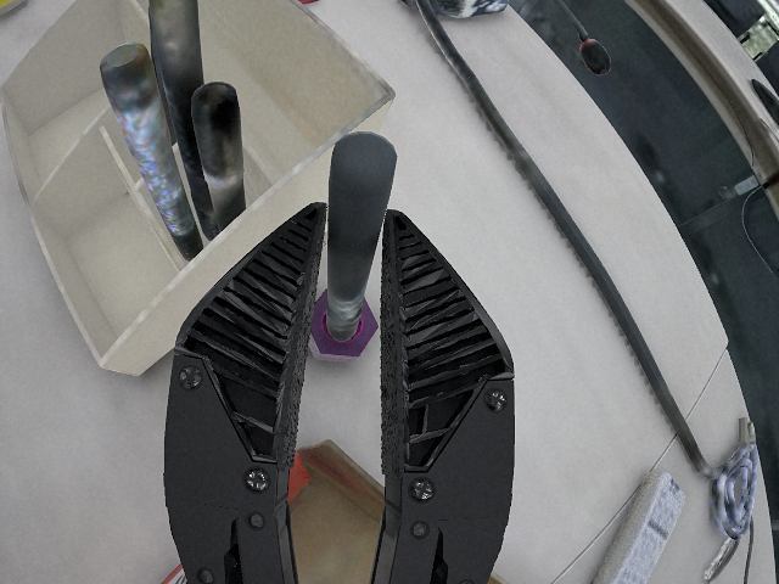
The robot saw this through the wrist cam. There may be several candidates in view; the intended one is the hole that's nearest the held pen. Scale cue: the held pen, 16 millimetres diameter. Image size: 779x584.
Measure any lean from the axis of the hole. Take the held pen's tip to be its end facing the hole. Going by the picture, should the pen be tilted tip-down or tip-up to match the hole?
tip-up
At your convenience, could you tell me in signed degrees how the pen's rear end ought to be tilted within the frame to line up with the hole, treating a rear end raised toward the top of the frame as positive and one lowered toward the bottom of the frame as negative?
-2.8°
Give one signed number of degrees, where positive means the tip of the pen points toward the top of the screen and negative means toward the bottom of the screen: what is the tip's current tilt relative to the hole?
-2.8
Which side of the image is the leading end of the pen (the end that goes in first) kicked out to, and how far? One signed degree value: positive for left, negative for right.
-8.0°
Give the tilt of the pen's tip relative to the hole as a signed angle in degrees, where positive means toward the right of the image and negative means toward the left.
+8.0°
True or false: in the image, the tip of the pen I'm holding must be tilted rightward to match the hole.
False
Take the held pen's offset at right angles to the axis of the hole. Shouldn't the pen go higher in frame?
Yes
